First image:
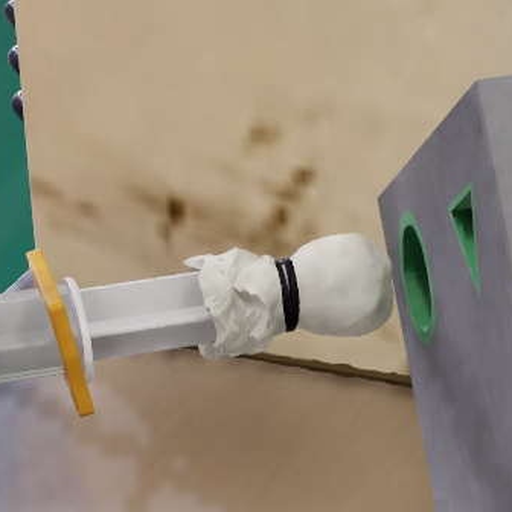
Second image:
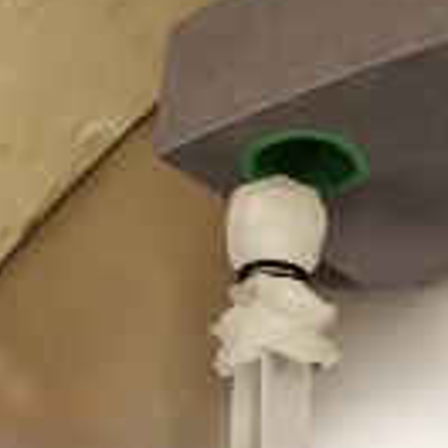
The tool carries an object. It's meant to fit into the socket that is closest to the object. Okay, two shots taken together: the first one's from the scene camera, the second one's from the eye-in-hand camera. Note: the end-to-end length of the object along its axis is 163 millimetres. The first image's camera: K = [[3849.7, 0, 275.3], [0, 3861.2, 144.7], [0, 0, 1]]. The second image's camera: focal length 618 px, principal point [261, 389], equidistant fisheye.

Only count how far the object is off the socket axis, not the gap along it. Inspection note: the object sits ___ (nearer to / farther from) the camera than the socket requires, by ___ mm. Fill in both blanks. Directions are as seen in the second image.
Farther from, 2.0 mm
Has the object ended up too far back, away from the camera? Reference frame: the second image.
Yes
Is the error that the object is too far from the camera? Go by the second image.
Yes
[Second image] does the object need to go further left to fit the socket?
no
